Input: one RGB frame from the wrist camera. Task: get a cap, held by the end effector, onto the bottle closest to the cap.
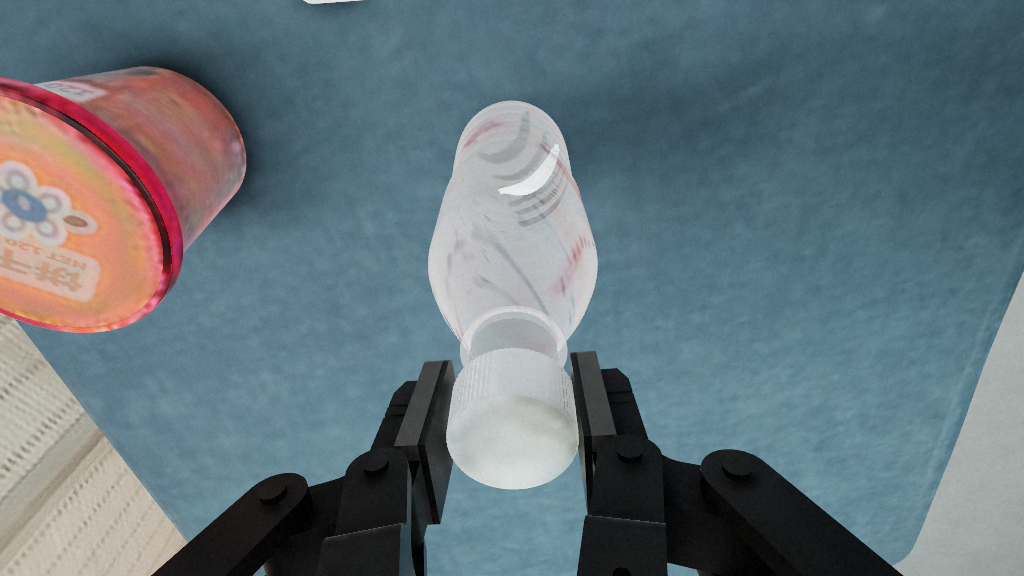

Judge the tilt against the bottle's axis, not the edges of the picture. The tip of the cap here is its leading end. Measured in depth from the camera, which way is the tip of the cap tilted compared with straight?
Away from the camera

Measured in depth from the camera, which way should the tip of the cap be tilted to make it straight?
Toward the camera

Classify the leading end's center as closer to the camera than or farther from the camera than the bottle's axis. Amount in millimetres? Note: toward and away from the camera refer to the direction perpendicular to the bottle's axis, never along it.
0.2 mm farther

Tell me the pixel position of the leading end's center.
(513, 396)

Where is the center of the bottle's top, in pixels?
(513, 354)

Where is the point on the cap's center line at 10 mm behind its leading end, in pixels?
(513, 423)

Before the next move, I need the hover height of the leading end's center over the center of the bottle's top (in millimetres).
18.1

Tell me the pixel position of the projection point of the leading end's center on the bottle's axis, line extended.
(514, 396)

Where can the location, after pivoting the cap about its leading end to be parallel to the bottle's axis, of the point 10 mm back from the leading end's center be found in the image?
(513, 424)

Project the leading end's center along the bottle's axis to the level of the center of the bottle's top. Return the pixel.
(513, 354)
